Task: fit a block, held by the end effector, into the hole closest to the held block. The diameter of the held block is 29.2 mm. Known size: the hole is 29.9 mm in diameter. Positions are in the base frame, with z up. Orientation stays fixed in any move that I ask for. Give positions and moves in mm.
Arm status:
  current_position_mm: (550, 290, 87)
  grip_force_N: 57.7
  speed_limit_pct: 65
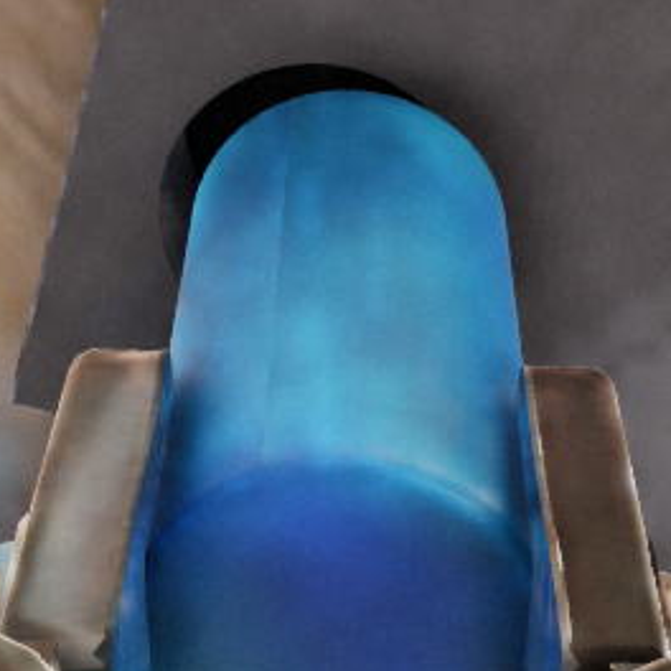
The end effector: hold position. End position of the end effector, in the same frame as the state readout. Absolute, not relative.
(550, 290, 87)
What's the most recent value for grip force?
57.7 N
